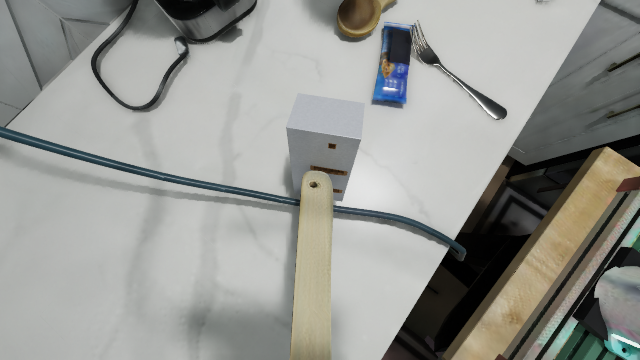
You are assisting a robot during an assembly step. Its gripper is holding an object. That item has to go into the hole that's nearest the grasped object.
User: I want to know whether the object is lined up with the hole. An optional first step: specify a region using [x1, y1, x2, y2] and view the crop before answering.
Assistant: [260, 130, 390, 260]
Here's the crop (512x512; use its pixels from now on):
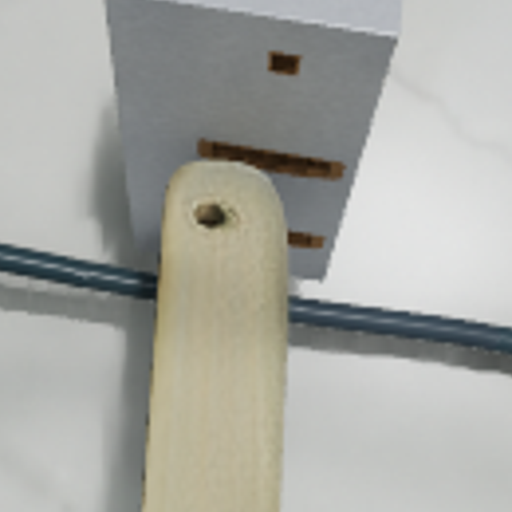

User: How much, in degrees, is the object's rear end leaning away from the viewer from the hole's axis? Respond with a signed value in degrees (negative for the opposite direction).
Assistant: -11.6

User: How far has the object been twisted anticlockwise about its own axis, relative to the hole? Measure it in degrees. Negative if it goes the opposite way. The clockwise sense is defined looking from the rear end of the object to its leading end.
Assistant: -4.9

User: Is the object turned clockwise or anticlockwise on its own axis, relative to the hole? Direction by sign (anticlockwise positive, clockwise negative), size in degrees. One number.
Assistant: -4.9

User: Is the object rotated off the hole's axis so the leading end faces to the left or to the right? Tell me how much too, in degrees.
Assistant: 8.6° left

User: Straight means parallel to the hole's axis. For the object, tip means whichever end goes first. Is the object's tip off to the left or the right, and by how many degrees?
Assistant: The left, 8.6°

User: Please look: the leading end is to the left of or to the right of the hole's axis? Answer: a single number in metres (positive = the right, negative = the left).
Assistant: -0.011

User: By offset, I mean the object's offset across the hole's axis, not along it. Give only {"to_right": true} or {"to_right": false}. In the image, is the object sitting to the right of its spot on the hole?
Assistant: {"to_right": false}

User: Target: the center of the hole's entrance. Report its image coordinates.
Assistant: (270, 161)

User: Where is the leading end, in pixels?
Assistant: (223, 167)

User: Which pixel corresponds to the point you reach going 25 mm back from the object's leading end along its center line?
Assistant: (222, 249)

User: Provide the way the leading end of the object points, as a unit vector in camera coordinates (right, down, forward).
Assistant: [0.00, -0.74, 0.67]

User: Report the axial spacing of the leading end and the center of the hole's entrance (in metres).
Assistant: 0.004

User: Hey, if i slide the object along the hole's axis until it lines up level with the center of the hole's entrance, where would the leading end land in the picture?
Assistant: (226, 154)

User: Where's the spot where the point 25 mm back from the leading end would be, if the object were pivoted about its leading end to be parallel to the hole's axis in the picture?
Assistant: (203, 259)

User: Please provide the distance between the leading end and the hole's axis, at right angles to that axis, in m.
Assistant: 0.011
